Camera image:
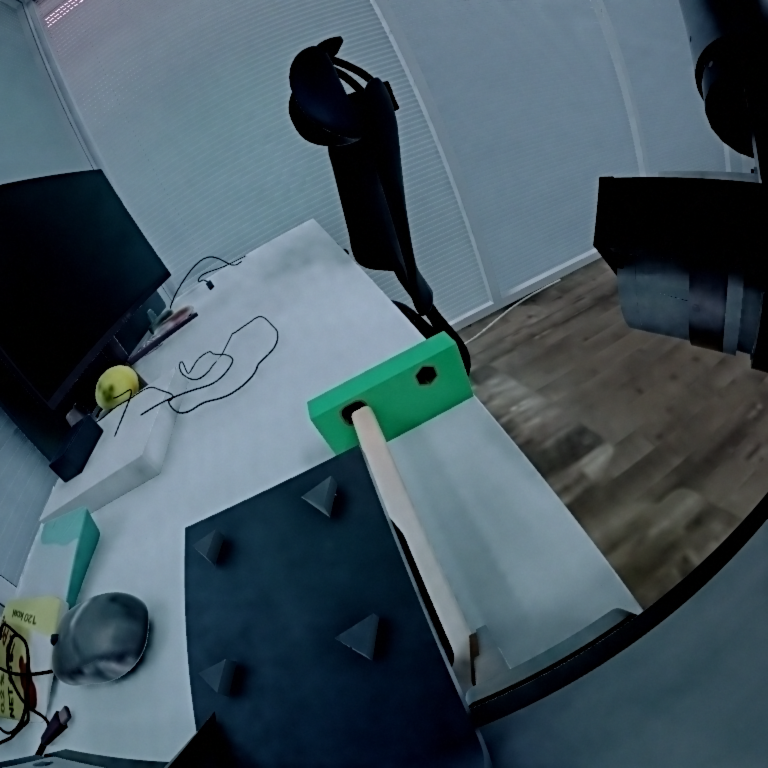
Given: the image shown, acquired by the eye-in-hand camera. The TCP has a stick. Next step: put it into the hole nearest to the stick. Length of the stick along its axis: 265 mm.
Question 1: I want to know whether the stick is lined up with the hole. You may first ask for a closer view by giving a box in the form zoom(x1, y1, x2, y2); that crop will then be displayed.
zoom(320, 370, 420, 470)
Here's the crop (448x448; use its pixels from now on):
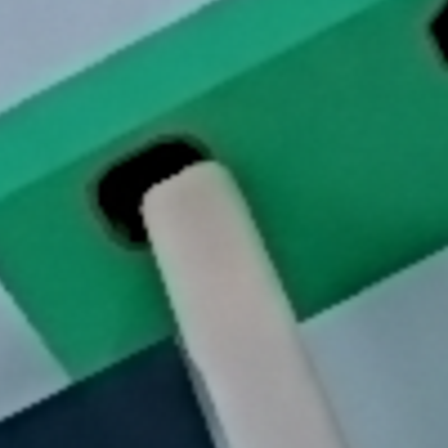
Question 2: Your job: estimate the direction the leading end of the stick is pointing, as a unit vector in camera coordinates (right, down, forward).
[-0.26, -0.50, 0.83]
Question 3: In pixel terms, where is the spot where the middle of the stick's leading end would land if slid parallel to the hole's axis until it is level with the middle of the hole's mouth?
(189, 197)
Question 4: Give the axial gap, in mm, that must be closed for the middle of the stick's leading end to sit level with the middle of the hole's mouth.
1.8 mm
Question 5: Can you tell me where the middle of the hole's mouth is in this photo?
(157, 192)
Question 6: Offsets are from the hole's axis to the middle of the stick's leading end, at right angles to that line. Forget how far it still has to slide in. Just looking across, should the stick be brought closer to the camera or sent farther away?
closer
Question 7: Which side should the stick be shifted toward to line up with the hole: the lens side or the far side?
the lens side
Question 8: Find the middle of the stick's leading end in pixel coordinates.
(192, 204)
